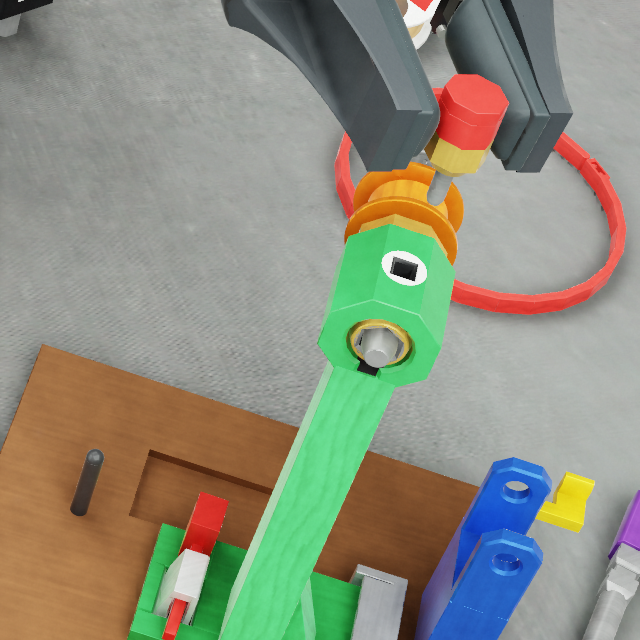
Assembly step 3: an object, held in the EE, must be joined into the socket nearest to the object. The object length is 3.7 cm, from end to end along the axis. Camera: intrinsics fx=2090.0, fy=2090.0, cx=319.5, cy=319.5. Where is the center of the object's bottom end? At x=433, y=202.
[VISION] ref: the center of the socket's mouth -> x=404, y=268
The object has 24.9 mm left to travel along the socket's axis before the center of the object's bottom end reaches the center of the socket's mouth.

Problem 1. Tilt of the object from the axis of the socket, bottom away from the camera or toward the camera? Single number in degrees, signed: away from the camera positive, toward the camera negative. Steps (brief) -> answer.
Bottom at x=433, y=202
30 mm back along its center line: x=468, y=114
If it were straight, that would be at x=470, y=120
The difference has a component of 4.4 px away from the camera
At about 2.38 px/mm, that's 4.4 / 2.38 = 1.8 mm
Its upper end leans asin(1.8 / 30) = 3° that way, so its bottom points toward the camera
Answer: -3
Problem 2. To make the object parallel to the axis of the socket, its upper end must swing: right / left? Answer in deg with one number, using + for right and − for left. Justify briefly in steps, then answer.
Bottom at x=433, y=202
30 mm back along its center line: x=468, y=114
If it were straight, that would be at x=470, y=120
The difference has a component of 3.4 px left
At about 3.9 px/mm, that's 3.4 / 3.9 = 0.9 mm
Its upper end leans asin(0.9 / 30) = 2° that way, so its bottom points right
Answer: 2
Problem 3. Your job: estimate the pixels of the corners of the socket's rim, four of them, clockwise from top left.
x=394, y=256, x=417, y=264, x=413, y=280, x=391, y=272
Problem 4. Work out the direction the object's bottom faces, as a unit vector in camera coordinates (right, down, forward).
[-0.27, 0.71, 0.65]
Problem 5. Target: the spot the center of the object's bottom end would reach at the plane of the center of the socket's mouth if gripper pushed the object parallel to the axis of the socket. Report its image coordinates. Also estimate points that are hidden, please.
x=404, y=266
